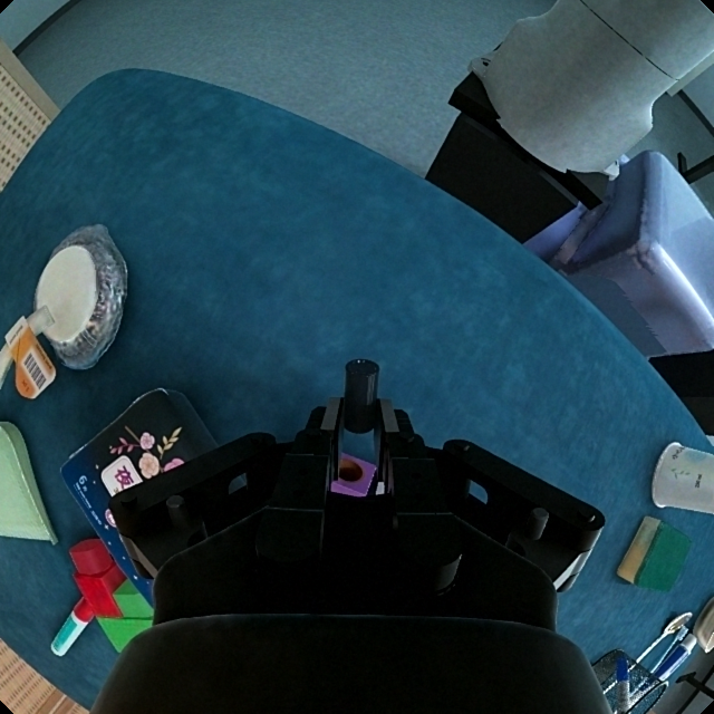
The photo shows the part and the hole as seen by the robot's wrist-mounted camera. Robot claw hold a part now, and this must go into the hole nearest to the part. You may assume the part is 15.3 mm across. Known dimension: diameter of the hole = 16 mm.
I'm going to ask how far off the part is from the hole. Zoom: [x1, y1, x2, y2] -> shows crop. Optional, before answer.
[270, 340, 490, 560]
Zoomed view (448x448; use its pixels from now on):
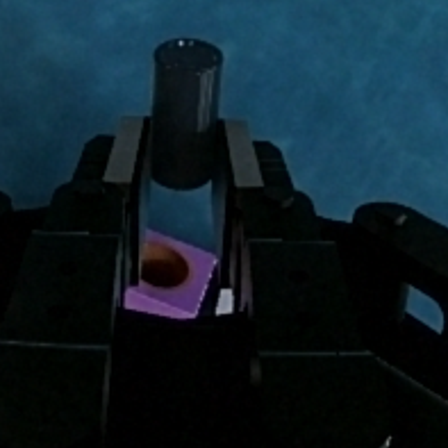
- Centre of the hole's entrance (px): (160, 265)
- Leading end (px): (180, 170)
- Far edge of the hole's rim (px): (166, 246)
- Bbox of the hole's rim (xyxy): [130, 244, 189, 287]
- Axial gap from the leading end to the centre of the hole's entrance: 3.46 cm
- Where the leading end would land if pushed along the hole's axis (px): (148, 270)
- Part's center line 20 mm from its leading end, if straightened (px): (203, 100)
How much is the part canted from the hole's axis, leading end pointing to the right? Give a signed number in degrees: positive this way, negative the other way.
11
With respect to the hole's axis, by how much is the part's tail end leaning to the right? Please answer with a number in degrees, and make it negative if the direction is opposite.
-11
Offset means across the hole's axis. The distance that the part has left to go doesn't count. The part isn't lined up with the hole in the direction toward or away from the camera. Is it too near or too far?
Too near
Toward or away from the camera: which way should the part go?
Away from the camera
